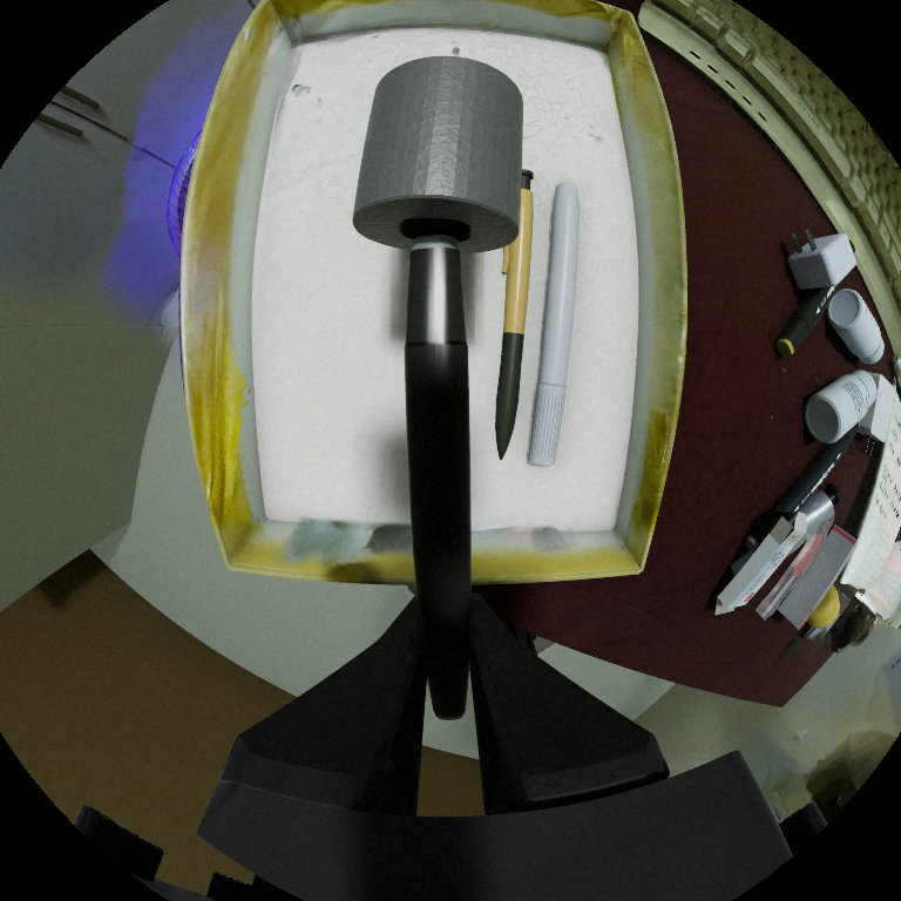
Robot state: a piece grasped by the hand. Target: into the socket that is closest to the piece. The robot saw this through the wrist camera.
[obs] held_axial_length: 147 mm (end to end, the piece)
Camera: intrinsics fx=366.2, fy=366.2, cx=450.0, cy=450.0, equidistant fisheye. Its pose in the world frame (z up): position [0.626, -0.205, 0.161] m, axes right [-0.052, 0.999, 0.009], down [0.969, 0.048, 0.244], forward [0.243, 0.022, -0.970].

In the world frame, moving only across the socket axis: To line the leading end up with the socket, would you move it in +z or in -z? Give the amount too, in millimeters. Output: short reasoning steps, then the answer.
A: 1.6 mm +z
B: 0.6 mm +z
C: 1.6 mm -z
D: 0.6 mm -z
Move right ≈ -0.1 mm, along [0.02, 1.00, -0.06]
Move away from the camera ≈ -1.6 mm, along [0.00, -0.06, -1.00]
z: -0.1 × -0.06 + -1.6 × -1.0 = 1.6 mm
Final answer: A
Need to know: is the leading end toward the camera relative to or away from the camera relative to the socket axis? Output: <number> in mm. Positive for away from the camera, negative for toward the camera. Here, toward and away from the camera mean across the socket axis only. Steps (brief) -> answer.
Leading end at (434, 241), socket at (435, 230)
Gap along the axis ≈ 2.3 mm
Pushed straight in, it lands at (435, 233)
Its miss has a component of 2.2 px away from the camera
Scale that way ≈ 1.37 px/mm
Offset = 2.2 / 1.37 = 1.6 mm
Final answer: 1.6
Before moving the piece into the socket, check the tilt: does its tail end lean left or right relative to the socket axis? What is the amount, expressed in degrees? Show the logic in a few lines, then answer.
Leading end at (434, 241)
50 mm back along its center line: (439, 448)
If it were straight, that would be at (419, 447)
The difference has a component of 19.7 px right
At about 4.13 px/mm, that's 19.7 / 4.13 = 4.8 mm
Its tail end leans asin(4.8 / 50) = 6° that way, so its leading end points left
Final answer: right, 6°
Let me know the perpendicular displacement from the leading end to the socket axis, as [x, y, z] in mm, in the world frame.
[0.0, 0.0, 1.6]
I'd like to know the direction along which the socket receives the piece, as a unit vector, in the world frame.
[-1.00, 0.02, 0.00]
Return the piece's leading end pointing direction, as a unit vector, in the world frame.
[-1.00, -0.07, -0.02]
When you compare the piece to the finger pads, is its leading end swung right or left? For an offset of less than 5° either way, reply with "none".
none
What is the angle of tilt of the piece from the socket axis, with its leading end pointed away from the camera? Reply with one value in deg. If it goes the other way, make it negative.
1
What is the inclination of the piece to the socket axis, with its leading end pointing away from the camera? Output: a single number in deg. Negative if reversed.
1
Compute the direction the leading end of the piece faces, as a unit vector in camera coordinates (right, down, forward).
[-0.02, -0.97, -0.23]
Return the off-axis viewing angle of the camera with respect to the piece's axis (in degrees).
70°
